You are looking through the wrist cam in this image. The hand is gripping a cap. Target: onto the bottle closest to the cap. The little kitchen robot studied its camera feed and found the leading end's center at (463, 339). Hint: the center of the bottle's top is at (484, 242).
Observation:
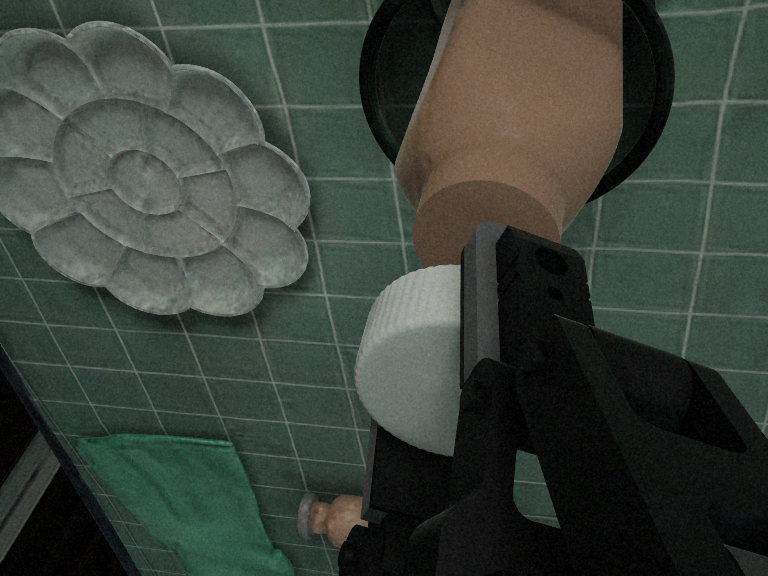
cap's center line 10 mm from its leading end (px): (457, 374)
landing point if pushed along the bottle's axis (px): (481, 248)
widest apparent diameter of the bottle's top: 150 px
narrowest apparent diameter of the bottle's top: 115 px
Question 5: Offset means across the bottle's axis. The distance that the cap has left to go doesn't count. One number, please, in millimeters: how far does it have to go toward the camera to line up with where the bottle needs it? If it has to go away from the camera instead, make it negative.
+2 mm
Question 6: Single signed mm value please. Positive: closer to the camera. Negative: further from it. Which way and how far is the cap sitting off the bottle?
-2
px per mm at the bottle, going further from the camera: 3.3
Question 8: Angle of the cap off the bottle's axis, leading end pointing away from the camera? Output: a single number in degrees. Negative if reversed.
1
